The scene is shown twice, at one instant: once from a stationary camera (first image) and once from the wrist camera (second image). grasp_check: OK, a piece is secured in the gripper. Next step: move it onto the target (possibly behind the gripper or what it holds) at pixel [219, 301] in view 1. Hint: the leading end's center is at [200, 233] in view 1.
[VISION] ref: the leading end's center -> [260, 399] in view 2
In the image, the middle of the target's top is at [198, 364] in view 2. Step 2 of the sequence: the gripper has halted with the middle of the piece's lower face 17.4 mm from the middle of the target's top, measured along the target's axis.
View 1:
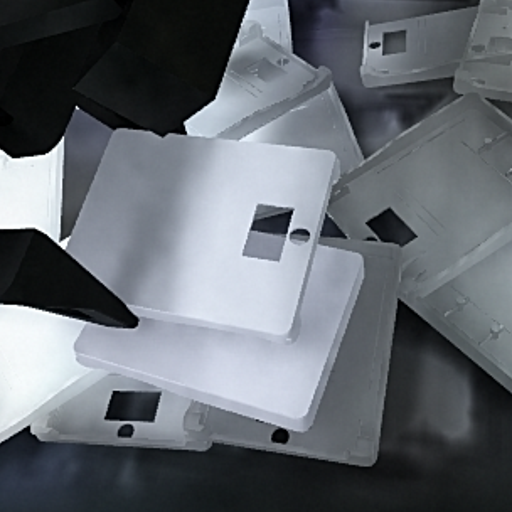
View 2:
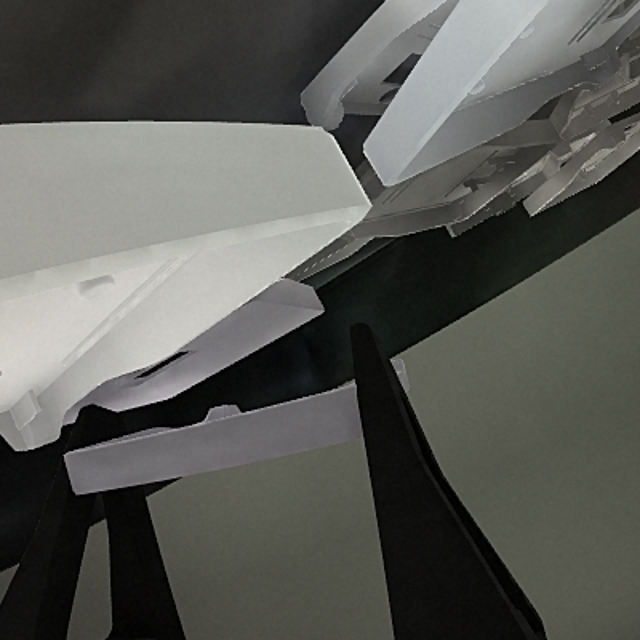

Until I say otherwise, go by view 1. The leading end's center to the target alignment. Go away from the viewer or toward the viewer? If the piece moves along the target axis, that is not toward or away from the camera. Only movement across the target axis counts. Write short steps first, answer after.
View 1: leading end at [200, 233], target at [219, 301]
View 2: leading end at [260, 399], target at [198, 364]
Let g be the gap along the axis, d the offset away from view 1's camera, and s the offset to the right in view 1
s ≈ 0.7 mm
In view 1 it looks 24.6 mm out along the axis: 0.59 g + 0.81 d = 24.6
In view 2 it looks 15.5 mm out along the axis: 0.99 g - 0.11 d + 0.07 s = 15.5
Solving: g = 17.6 mm, d = 17.6 mm
=> toward

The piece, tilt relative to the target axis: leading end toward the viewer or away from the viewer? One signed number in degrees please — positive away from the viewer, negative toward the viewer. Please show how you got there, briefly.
Leading end at [200, 233]
10 mm back along its center line: [192, 220]
If it were straight, that would be at [195, 215]
The difference has a component of 3.7 px toward the viewer
At about 2.17 px/mm, that's 3.7 / 2.17 = 1.7 mm
Its back end leans asin(1.7 / 10) = 10° that way, so its leading end points away from the viewer
=> +10

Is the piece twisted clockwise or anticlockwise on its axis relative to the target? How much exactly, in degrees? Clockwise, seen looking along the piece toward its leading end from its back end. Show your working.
Across its leading end, its midline runs from [171, 323] to [227, 152]
Matched to the target, that would run from [166, 322] to [232, 153]
So it's rolled about 3° anticlockwise
=> 3° anticlockwise

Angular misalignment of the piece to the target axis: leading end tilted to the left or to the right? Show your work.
Leading end at [200, 233]
10 mm back along its center line: [192, 220]
If it were straight, that would be at [195, 215]
The difference has a component of 4.3 px to the left
At about 2.94 px/mm, that's 4.3 / 2.94 = 1.5 mm
Its back end leans asin(1.5 / 10) = 9° that way, so its leading end points to the right
=> right
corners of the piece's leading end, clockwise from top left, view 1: [123, 140], [342, 165], [296, 348], [59, 301]
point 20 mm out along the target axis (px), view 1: [209, 267]
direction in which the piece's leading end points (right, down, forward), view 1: [0.24, 0.48, 0.84]
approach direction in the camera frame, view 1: [0.15, 0.66, 0.74]
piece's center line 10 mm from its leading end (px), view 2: [270, 436]
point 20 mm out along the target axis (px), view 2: [230, 426]
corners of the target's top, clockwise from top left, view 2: [21, 436], [255, 298], [328, 310], [168, 399]
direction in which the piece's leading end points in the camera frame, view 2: [-0.26, -0.96, 0.12]
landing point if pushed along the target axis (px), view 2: [229, 340]
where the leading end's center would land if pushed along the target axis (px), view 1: [209, 263]
